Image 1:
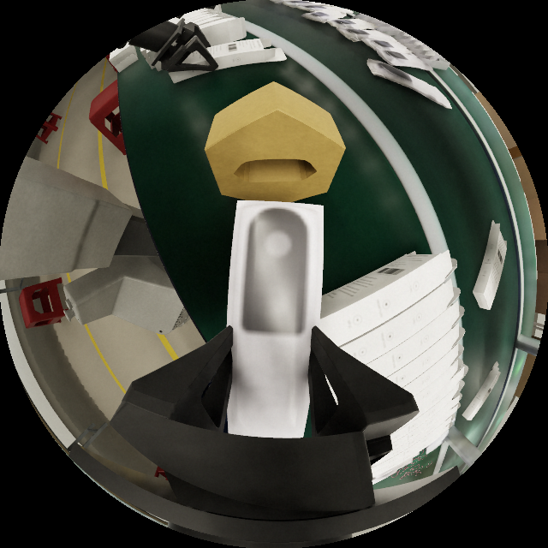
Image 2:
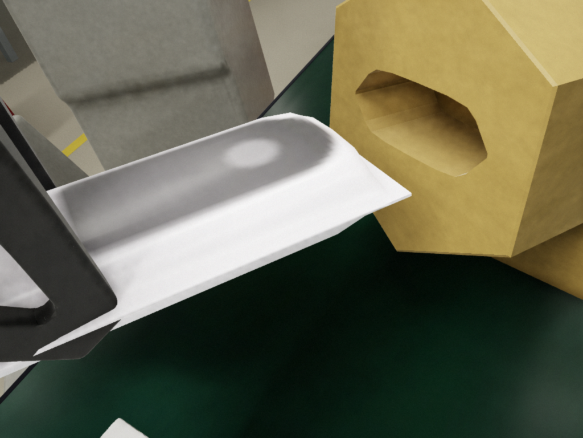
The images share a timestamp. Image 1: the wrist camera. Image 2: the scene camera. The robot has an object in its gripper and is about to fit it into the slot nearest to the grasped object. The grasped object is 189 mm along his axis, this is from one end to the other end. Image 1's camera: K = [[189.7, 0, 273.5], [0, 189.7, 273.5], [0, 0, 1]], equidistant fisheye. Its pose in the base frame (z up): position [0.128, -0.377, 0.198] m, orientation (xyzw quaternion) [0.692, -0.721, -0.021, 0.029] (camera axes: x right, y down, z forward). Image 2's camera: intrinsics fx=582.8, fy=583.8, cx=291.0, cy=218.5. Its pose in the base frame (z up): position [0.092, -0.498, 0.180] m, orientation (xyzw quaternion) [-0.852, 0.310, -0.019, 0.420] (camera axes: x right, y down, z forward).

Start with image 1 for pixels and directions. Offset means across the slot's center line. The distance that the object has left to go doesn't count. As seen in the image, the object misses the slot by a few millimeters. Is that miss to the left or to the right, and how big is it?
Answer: To the right, 1.8 mm
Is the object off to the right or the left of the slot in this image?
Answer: The right
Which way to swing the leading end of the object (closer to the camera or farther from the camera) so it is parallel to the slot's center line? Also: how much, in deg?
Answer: 7.9 degrees farther
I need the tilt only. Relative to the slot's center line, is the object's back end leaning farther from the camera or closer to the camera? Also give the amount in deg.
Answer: 7.9 degrees farther
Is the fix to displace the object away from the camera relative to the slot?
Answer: No
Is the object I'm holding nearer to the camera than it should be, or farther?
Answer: It's farther than it should be.
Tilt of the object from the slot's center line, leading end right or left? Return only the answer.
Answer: Right
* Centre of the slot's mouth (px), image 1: (275, 171)
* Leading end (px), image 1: (280, 202)
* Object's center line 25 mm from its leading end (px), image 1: (278, 240)
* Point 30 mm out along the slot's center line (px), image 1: (277, 207)
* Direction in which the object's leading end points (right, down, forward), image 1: [0.06, -1.00, 0.07]
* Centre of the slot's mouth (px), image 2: (413, 120)
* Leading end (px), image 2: (353, 151)
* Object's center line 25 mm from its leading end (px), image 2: (273, 181)
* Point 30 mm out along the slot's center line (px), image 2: (333, 143)
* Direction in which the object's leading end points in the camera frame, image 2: [0.88, -0.36, 0.30]
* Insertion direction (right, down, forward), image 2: [0.84, -0.29, 0.46]
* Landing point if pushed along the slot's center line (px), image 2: (417, 131)
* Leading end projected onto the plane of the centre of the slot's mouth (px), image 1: (278, 173)
